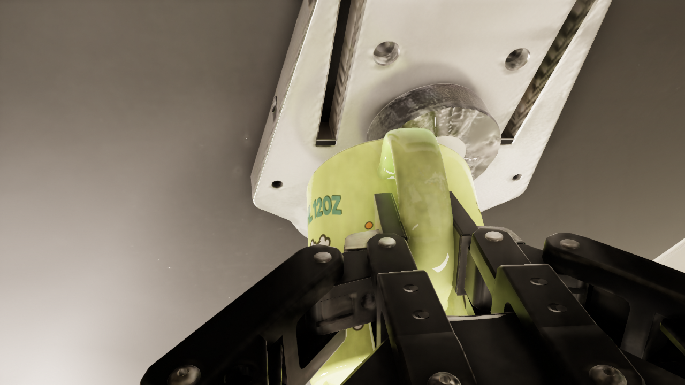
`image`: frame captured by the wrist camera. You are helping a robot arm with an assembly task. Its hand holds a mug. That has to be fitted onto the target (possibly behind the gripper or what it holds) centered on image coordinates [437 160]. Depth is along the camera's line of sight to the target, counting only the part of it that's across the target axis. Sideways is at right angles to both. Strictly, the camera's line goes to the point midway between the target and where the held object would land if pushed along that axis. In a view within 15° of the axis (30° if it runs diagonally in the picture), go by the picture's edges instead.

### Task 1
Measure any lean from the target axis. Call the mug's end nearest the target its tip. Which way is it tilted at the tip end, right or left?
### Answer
right
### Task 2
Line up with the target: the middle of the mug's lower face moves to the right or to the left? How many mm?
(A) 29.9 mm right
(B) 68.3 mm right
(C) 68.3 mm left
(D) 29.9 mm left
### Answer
A
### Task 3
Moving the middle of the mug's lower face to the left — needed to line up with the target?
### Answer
No
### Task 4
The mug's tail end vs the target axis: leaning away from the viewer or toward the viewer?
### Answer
Away
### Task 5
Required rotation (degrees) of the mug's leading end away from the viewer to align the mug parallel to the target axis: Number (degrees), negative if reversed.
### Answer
2
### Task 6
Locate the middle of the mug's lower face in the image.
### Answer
[388, 190]
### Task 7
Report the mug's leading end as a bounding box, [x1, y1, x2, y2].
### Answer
[307, 136, 470, 230]
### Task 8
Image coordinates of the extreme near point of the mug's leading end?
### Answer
[363, 141]
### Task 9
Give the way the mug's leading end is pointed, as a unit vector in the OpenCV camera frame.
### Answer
[-0.05, -0.82, 0.57]
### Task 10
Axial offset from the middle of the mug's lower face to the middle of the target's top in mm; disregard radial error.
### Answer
11.3 mm
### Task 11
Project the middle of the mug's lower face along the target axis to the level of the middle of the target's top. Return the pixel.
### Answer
[382, 175]
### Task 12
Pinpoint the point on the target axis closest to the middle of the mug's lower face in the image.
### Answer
[444, 175]
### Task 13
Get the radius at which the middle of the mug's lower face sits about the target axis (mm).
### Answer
30.3
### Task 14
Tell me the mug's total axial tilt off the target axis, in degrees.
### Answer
10
